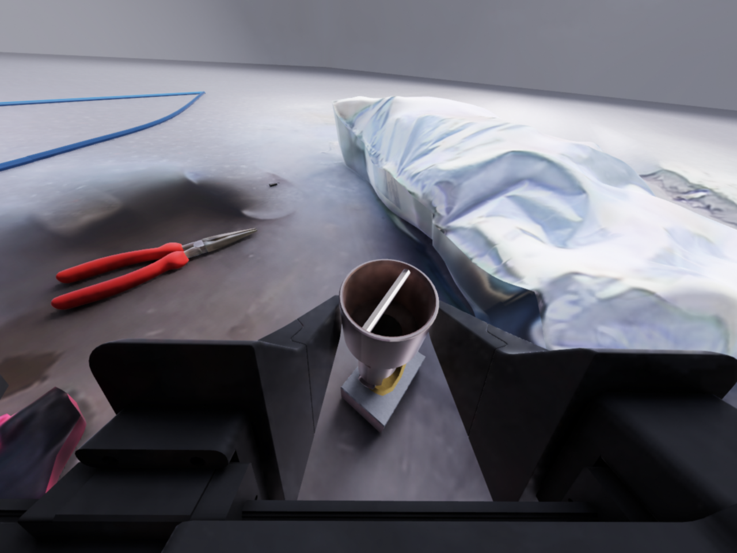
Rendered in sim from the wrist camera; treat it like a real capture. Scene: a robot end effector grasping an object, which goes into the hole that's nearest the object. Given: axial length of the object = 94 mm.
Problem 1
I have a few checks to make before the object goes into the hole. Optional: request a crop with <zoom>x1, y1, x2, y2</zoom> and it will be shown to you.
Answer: <zoom>300, 250, 470, 420</zoom>
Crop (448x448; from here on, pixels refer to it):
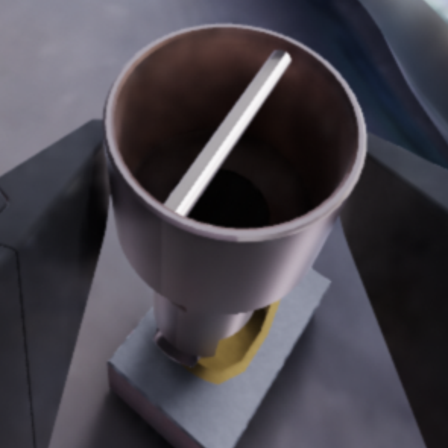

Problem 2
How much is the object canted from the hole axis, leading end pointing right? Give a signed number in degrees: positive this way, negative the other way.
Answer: 1

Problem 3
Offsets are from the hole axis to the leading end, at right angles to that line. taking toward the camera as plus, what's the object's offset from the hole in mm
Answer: +3.0 mm

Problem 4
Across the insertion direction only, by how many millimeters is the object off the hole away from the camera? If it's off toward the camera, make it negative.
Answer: -3.0 mm

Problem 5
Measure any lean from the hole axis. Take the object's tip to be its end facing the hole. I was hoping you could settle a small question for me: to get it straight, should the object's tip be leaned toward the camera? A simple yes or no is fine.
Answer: Yes

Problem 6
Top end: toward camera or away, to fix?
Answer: away
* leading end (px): (201, 305)
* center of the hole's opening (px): (226, 308)
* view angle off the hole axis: 23 deg
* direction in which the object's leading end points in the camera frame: [-0.03, 0.65, 0.76]
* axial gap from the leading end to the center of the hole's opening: 3.8 mm
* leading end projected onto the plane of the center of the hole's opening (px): (200, 310)
